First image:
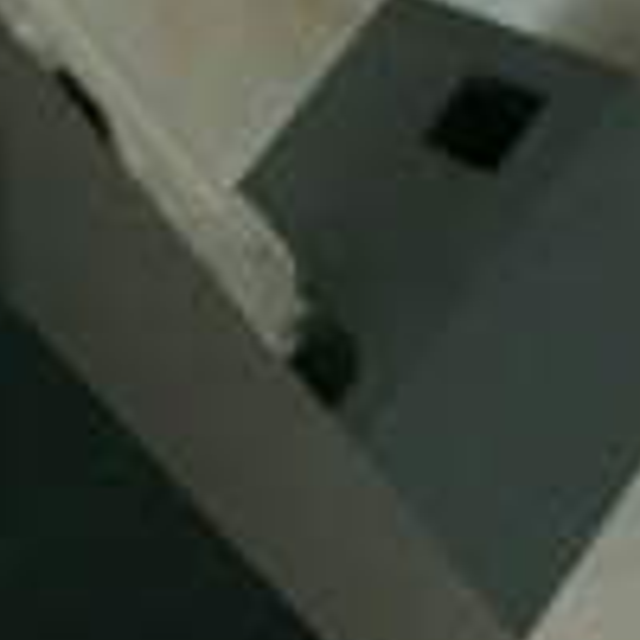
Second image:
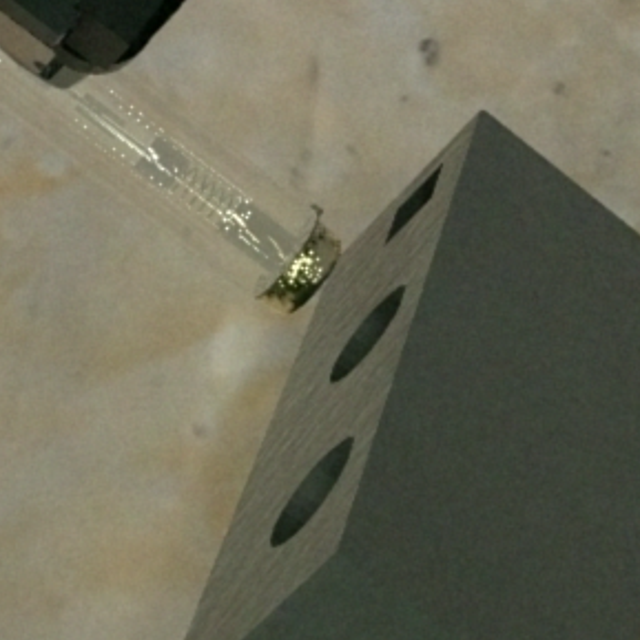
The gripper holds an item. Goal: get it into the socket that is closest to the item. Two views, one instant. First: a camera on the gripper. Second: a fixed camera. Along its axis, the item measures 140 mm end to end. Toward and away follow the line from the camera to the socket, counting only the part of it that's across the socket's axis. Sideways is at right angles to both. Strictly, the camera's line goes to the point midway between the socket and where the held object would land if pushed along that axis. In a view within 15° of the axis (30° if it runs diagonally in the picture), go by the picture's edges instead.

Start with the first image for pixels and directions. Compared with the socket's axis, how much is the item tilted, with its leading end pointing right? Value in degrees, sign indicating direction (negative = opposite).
0
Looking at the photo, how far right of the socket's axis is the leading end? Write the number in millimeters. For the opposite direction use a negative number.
0.5
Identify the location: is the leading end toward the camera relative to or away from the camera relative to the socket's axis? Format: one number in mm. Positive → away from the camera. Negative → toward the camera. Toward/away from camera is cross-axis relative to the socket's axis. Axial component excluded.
-1.6
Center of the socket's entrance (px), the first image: (290, 373)
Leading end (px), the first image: (260, 328)
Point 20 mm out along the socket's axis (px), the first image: (201, 265)
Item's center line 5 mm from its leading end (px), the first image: (237, 302)
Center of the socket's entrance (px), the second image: (368, 333)
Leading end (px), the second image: (318, 282)
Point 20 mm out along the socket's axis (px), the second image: (248, 243)
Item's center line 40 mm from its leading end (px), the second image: (72, 95)
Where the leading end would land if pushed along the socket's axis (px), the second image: (375, 325)
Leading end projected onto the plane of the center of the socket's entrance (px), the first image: (301, 379)
